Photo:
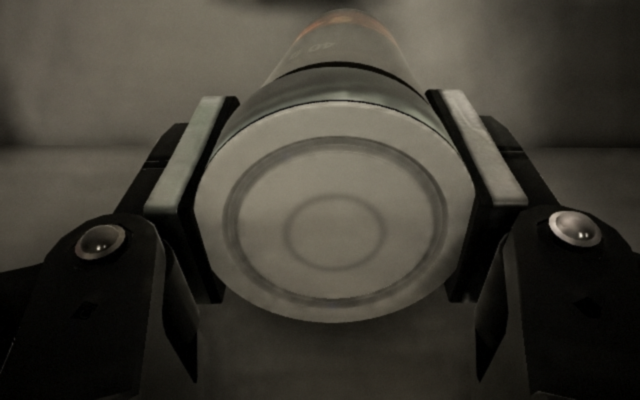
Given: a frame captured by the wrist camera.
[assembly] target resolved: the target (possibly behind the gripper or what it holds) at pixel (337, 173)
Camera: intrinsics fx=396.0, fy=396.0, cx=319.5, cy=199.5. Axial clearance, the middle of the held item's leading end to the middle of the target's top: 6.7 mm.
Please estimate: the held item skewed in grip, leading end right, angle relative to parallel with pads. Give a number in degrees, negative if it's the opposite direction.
-1
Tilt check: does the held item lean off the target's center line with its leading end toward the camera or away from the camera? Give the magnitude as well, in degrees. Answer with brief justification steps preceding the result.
If it were straight, the held item would be seen about 29° from end-on
It's seen about 34° from end-on
Its back end leans 34 - 29 = 5° away from the camera, so its leading end points toward the camera
Final answer: 5 degrees toward
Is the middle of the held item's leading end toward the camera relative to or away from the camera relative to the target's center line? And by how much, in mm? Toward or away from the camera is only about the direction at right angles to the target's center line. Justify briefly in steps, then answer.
Leading end at (332, 185), target at (337, 173)
Gap along the axis ≈ 6.7 mm
Pushed straight on, it lands at (334, 168)
Its miss has a component of 4.9 px toward the camera
Scale that way ≈ 4.83 px/mm
Offset = 4.9 / 4.83 = 1.0 mm
Final answer: 1.0 mm toward
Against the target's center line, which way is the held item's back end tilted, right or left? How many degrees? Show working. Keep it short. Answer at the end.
Leading end at (332, 185)
10 mm back along its center line: (334, 223)
If it were straight, that would be at (329, 218)
The difference has a component of 5.0 px right
At about 6.7 px/mm, that's 5.0 / 6.7 = 0.7 mm
Its back end leans asin(0.7 / 10) = 4° that way, so its leading end points left
Final answer: 4 degrees right
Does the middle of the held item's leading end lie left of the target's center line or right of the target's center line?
Left
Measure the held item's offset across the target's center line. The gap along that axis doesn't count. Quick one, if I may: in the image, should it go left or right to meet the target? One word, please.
right
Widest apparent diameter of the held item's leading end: 241 px
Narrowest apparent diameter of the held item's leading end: 201 px
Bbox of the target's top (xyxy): [231, 60, 448, 258]
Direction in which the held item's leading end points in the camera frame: [0.00, -0.59, 0.80]
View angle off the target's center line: 27 degrees
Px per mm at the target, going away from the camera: 4.8
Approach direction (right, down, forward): [0.07, -0.51, 0.85]
